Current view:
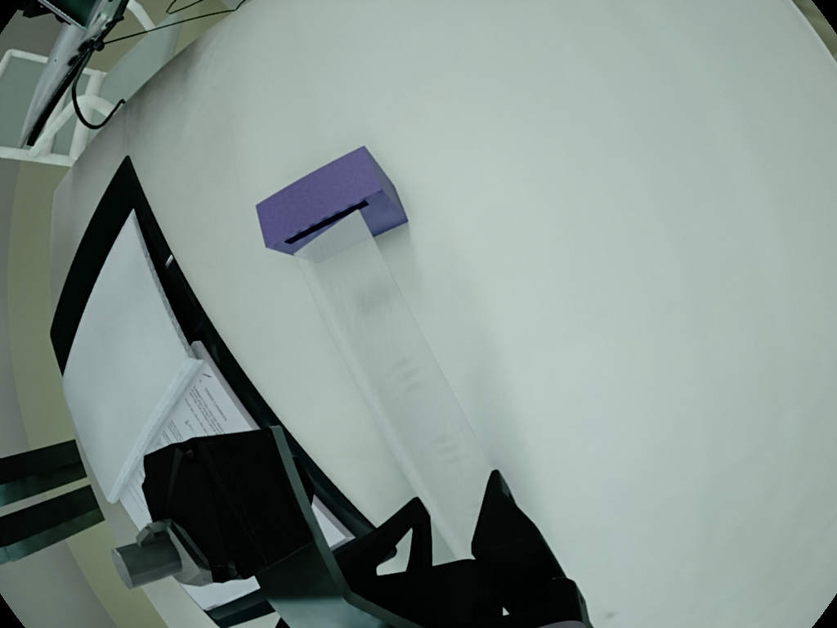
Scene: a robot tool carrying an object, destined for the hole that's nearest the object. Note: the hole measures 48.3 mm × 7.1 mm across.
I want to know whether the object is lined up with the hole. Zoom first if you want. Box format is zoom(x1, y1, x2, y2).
zoom(130, 110, 500, 480)
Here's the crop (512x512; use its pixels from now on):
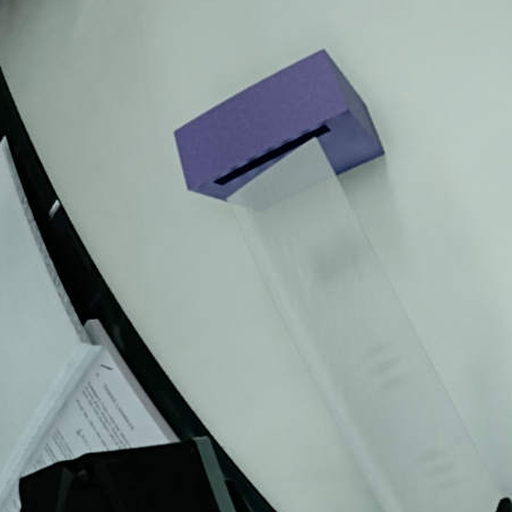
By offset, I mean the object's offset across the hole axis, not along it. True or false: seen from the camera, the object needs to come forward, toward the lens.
True
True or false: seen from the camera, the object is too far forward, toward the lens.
False
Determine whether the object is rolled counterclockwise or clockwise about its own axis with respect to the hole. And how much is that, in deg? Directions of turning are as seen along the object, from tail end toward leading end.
counterclockwise, 4°
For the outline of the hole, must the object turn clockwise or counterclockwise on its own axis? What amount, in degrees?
clockwise, 4°
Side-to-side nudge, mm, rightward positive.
1.7 mm
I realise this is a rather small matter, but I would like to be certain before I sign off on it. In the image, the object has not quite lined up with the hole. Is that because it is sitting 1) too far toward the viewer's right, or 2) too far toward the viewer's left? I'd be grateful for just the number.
2
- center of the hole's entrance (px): (270, 156)
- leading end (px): (269, 169)
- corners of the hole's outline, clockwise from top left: (212, 182), (324, 124), (331, 130), (222, 185)
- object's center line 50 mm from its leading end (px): (326, 287)
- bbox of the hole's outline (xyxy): [212, 124, 331, 185]
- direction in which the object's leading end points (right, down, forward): [-0.46, -0.89, 0.07]
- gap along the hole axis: 2.5 mm
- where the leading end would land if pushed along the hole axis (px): (267, 163)
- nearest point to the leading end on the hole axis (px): (272, 161)
